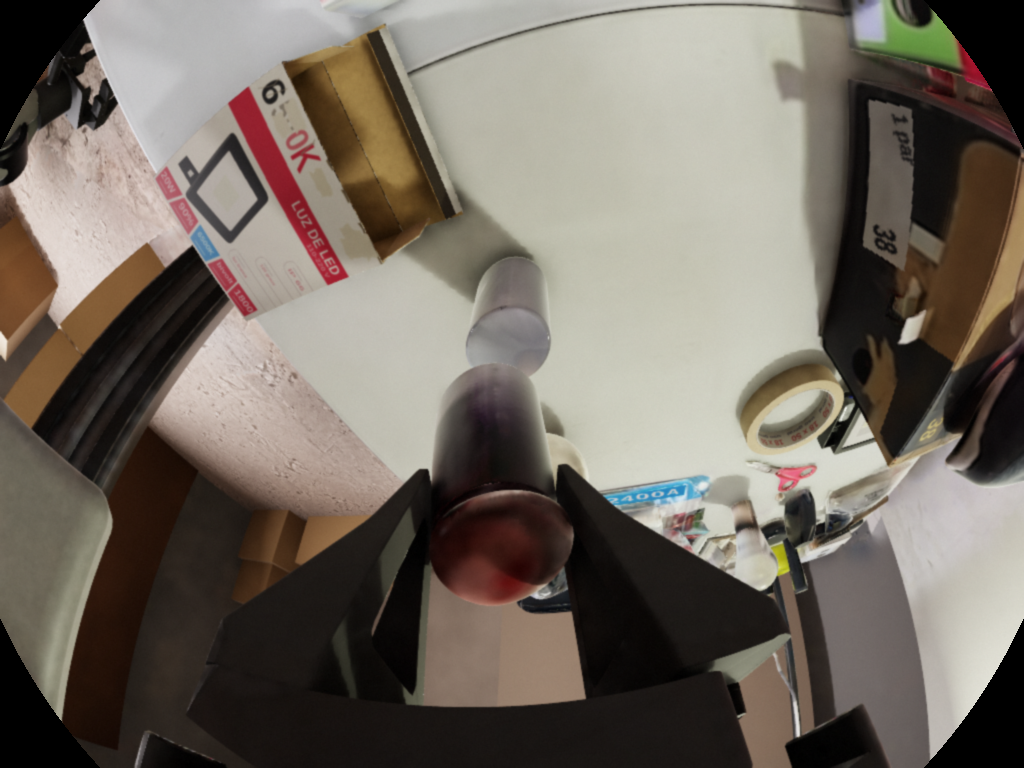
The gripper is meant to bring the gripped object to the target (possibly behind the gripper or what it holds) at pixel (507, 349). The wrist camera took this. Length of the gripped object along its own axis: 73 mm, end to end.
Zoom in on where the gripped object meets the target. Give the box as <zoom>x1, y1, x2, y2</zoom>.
<zoom>250, 250, 740, 740</zoom>
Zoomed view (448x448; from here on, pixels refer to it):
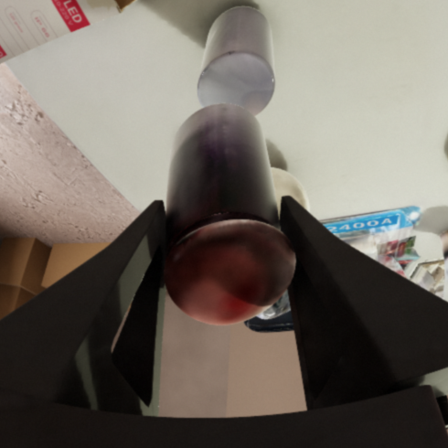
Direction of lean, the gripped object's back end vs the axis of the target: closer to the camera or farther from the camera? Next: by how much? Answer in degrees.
closer, 18°
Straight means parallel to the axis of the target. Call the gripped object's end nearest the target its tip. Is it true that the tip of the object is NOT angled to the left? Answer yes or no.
no
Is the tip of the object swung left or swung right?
It's swung left.
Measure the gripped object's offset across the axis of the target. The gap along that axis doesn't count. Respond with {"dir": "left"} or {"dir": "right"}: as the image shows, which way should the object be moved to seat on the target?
{"dir": "right"}
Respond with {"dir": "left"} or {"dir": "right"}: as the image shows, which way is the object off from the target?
{"dir": "left"}
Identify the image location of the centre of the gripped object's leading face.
x=216, y=155
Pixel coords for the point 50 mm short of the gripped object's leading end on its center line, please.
x=222, y=241
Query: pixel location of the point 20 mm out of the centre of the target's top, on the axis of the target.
x=233, y=118
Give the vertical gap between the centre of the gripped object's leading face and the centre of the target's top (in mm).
43 mm
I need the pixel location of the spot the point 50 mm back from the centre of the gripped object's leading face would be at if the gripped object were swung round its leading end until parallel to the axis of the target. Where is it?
x=206, y=265
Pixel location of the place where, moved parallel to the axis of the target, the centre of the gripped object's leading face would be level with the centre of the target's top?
x=223, y=89
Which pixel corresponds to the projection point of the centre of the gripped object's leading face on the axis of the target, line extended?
x=230, y=156
